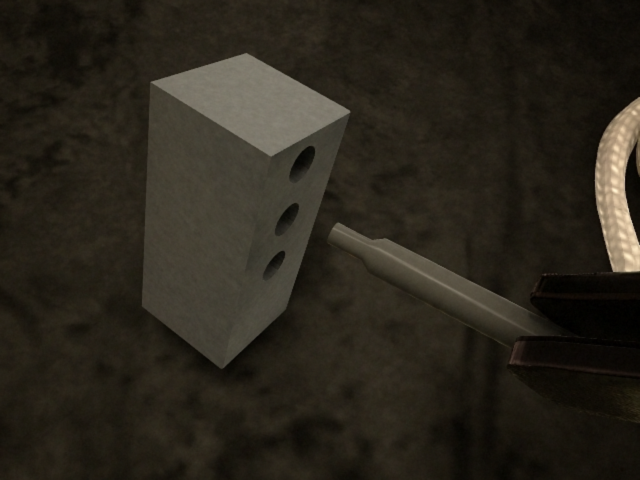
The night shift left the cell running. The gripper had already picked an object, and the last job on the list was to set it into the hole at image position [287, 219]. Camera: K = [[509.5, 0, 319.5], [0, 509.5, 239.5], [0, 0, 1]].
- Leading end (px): [332, 232]
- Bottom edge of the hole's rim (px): [276, 236]
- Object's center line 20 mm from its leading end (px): [401, 268]
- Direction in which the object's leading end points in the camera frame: [-0.86, -0.45, 0.23]
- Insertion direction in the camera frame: [-0.81, -0.53, 0.27]
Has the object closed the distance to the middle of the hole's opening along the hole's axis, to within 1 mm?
No
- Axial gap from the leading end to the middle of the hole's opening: 15.3 mm
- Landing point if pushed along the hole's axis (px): [286, 203]
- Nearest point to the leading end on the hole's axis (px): [330, 248]
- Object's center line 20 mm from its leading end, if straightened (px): [397, 274]
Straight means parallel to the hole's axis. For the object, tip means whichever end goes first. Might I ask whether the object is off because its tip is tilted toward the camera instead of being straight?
Yes
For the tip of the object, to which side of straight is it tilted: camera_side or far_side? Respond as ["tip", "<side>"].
["tip", "camera_side"]
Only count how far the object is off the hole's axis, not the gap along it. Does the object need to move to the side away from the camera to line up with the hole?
Yes
